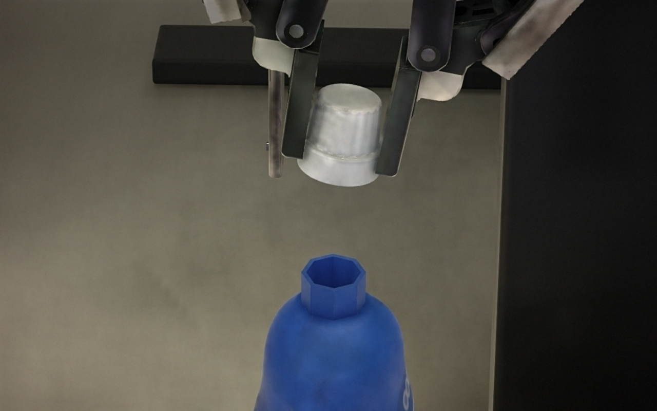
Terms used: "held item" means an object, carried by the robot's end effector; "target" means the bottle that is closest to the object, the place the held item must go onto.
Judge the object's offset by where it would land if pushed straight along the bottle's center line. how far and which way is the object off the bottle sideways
1.3 mm right
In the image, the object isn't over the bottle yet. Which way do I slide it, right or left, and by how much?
Left, 1.3 mm
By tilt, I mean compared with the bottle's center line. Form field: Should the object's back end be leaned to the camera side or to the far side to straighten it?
The back end should be leaned 4° to the camera side.
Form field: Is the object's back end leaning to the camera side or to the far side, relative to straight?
The back end leans 4° to the far side.
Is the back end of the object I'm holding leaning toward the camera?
No.
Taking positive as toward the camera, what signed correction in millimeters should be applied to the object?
+2.6 mm
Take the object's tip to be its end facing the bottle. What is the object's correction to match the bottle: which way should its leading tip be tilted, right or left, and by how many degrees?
Right, 9 degrees
